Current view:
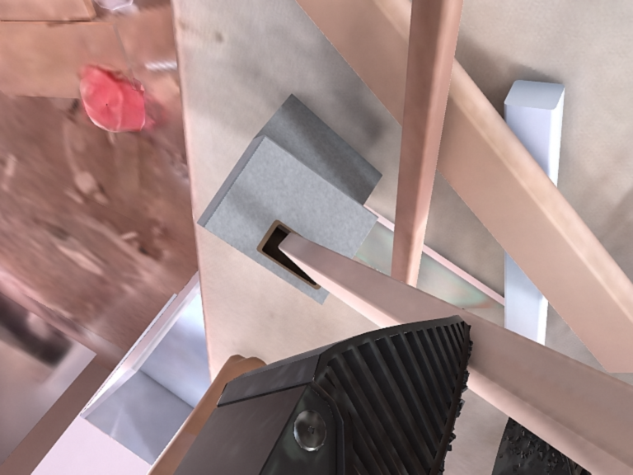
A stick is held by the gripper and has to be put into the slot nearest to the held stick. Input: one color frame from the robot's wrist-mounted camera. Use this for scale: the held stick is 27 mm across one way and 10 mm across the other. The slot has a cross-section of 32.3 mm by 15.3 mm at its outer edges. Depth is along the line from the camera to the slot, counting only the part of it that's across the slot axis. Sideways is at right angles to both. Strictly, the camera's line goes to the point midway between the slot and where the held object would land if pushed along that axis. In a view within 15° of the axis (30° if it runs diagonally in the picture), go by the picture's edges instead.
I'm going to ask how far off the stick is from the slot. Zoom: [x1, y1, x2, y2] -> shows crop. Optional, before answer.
[240, 180, 390, 330]
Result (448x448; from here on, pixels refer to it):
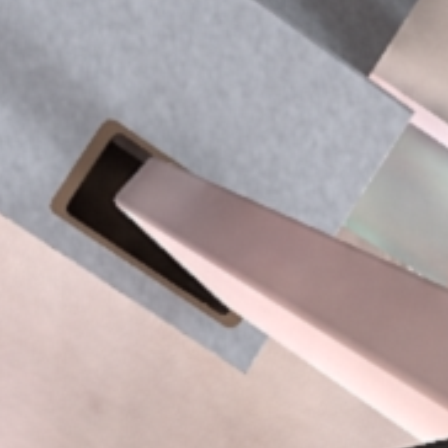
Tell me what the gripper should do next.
Twist the stick 9° counterclockwise, as seen from its back end. Shift the stick 3 mm closer to the camera. Then guide it straight in.
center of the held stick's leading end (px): (192, 232)
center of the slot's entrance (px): (171, 225)
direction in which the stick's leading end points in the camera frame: [-0.25, -0.10, 0.96]
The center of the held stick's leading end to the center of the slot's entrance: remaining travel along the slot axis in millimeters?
Unclear from nearly end-on: roughly 0 to 29 mm. A side view would settle it.
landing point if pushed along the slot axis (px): (190, 232)
